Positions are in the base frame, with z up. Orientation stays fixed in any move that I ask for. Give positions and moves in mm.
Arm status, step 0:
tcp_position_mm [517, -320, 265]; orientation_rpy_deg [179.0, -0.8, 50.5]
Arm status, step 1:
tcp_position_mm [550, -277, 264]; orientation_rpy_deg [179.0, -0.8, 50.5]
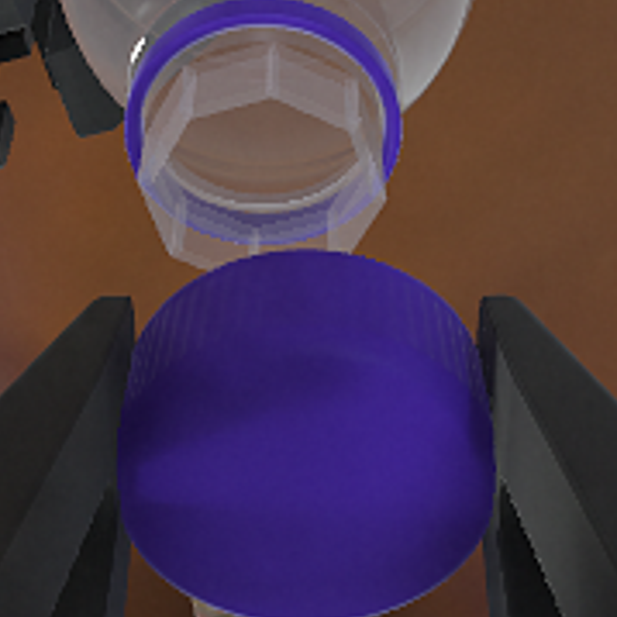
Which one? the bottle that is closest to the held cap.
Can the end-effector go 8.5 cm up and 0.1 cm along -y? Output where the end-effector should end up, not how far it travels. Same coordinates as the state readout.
[550, -278, 349]
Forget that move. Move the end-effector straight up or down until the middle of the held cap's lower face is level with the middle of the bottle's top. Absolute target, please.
[550, -277, 240]
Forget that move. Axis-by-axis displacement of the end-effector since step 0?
[33, 43, -1]
